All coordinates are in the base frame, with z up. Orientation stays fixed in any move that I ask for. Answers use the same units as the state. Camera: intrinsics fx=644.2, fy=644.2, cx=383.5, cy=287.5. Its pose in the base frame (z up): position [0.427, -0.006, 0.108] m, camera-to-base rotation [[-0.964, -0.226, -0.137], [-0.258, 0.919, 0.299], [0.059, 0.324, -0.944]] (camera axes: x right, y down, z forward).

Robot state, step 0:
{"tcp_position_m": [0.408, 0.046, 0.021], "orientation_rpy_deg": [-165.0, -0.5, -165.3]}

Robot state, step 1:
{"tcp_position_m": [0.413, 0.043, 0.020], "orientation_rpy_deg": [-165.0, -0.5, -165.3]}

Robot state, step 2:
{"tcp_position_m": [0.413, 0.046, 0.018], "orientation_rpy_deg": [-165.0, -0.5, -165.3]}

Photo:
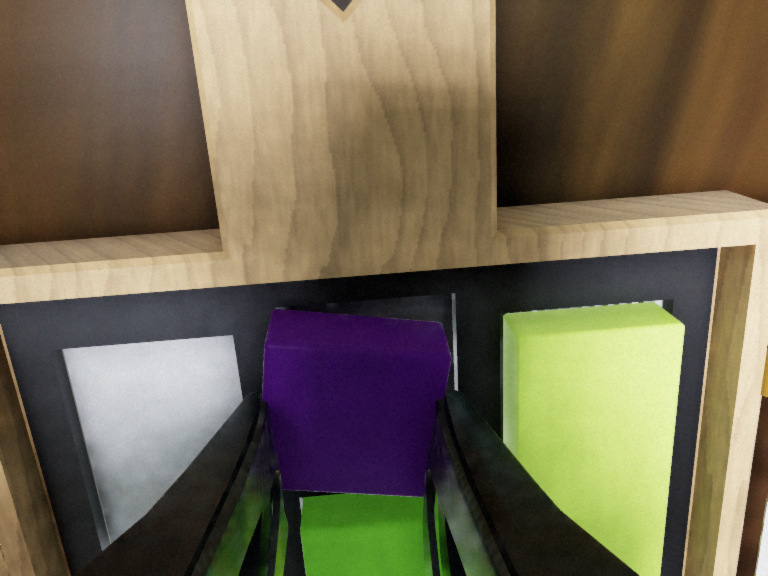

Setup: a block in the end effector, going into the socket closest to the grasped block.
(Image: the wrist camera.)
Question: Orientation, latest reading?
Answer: [-165.0, -0.5, -165.3]
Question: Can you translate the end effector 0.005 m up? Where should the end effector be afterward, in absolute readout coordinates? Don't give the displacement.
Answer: [0.413, 0.046, 0.023]
